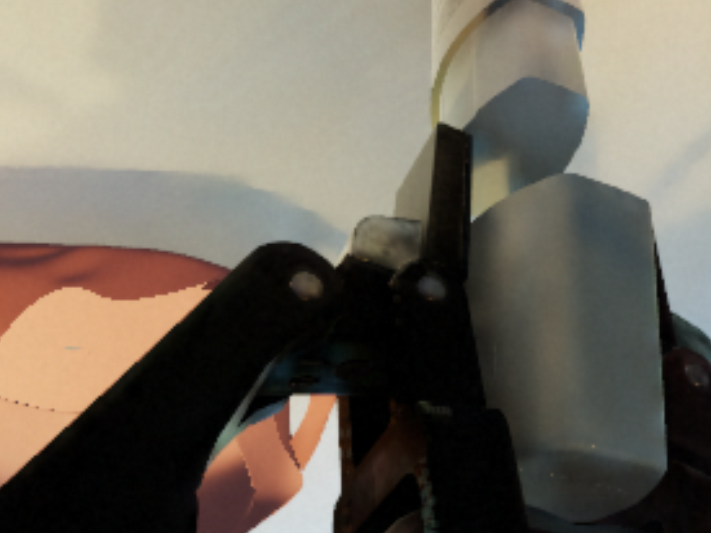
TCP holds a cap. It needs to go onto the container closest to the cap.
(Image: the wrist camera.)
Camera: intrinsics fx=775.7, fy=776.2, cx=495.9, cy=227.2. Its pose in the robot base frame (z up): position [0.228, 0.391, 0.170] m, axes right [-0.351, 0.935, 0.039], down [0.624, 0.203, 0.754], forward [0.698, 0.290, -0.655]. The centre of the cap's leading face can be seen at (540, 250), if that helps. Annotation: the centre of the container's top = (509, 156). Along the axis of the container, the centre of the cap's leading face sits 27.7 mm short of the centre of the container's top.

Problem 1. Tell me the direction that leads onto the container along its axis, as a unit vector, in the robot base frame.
[0.00, 0.00, -1.00]
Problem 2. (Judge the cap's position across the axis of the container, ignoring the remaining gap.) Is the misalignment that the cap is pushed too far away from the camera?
No
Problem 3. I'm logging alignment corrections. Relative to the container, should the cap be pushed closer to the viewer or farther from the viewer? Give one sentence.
It should be pushed farther from the viewer.
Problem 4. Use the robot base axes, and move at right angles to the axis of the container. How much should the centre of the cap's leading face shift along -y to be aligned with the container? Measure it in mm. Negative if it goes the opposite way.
2.6
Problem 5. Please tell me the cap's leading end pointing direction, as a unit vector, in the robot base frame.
[-0.15, 0.04, -0.99]
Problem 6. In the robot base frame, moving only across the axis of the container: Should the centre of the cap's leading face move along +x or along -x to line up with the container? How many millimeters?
+x, 4.4 mm
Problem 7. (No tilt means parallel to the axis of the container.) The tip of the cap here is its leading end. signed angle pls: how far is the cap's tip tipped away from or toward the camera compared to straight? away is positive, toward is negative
-7°
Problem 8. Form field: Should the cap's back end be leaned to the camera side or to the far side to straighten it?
The back end should be leaned 7° to the camera side.
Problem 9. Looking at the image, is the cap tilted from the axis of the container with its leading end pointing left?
No
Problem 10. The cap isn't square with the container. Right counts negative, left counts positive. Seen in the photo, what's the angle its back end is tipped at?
6°
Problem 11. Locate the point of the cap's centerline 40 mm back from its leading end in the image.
(534, 477)
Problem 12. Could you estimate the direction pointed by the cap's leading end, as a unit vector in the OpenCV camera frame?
[0.05, -0.83, 0.56]
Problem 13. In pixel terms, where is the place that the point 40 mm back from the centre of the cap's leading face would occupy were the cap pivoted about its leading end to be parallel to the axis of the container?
(561, 465)
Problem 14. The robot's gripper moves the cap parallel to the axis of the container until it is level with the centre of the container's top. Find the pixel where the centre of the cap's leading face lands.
(529, 144)
